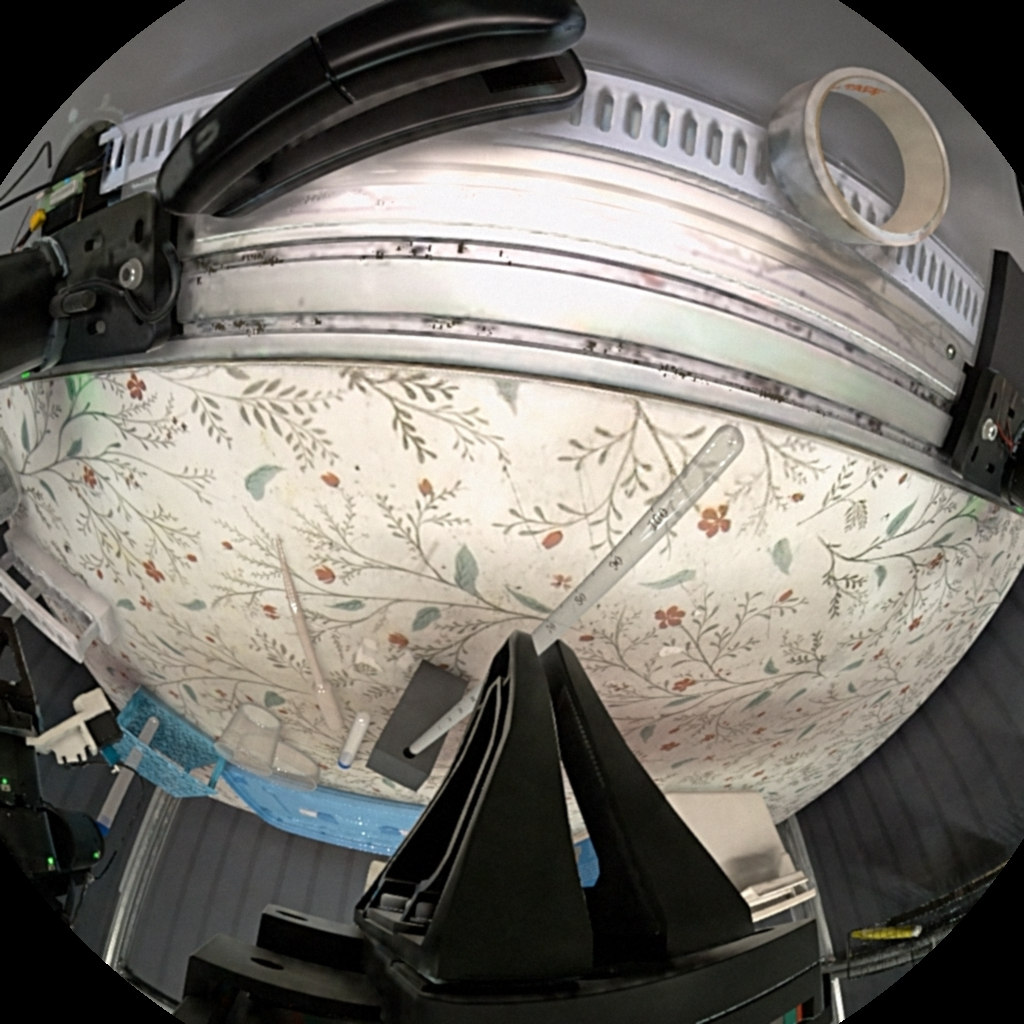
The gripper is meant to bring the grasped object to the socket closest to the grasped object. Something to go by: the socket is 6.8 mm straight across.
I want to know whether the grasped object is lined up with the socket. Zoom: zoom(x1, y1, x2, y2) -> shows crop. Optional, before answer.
zoom(370, 690, 470, 790)
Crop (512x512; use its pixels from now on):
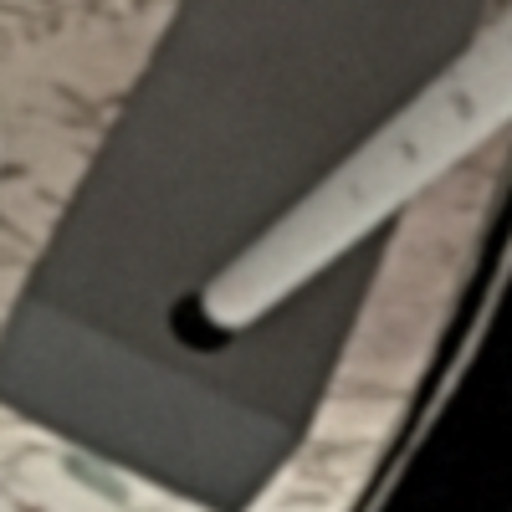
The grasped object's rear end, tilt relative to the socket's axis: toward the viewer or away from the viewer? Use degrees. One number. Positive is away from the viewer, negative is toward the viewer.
-11.0
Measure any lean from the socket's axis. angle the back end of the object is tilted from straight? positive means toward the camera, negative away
+11.0°
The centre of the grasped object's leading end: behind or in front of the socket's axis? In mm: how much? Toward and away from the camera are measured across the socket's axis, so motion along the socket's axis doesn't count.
3 mm behind
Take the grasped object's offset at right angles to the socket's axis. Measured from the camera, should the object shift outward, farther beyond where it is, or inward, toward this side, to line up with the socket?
Inward
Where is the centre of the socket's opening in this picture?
x=202, y=322
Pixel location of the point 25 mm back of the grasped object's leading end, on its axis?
x=288, y=253
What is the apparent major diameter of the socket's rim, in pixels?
71
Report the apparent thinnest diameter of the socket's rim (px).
59
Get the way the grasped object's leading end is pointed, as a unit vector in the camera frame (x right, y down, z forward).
[-0.42, 0.66, 0.63]
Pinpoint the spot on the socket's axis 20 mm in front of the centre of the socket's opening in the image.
x=252, y=242
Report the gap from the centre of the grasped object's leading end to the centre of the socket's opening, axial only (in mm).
0
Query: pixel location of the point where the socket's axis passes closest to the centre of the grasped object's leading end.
x=202, y=321
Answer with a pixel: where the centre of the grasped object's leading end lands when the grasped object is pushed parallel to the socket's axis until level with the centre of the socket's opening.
x=225, y=305
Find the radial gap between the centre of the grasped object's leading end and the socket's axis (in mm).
3
